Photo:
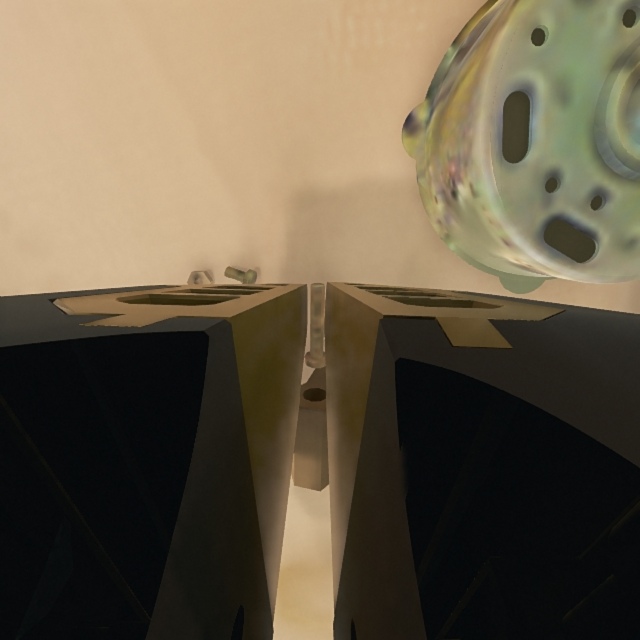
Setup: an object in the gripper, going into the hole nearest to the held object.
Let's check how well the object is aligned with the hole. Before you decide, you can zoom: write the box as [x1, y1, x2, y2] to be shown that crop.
[220, 250, 420, 450]
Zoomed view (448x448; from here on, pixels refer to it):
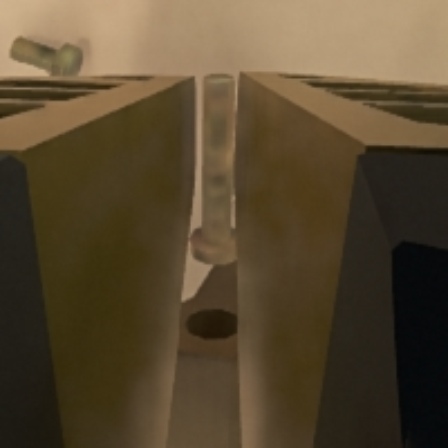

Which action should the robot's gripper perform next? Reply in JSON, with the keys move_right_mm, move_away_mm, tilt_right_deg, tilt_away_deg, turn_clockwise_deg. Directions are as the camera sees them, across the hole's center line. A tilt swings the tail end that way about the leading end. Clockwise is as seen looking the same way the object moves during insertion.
{"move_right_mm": -0.1, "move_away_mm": -0.6, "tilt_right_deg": 0, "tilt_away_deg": 8, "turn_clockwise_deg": 0}

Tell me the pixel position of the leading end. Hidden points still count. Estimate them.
(215, 251)

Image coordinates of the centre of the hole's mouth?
(213, 323)

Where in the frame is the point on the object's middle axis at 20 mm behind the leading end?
(219, 105)

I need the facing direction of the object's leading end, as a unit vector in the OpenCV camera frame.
[-0.02, 0.90, 0.43]

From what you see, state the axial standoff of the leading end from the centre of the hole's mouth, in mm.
10 mm

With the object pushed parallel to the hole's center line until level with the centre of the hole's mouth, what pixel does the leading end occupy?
(214, 321)
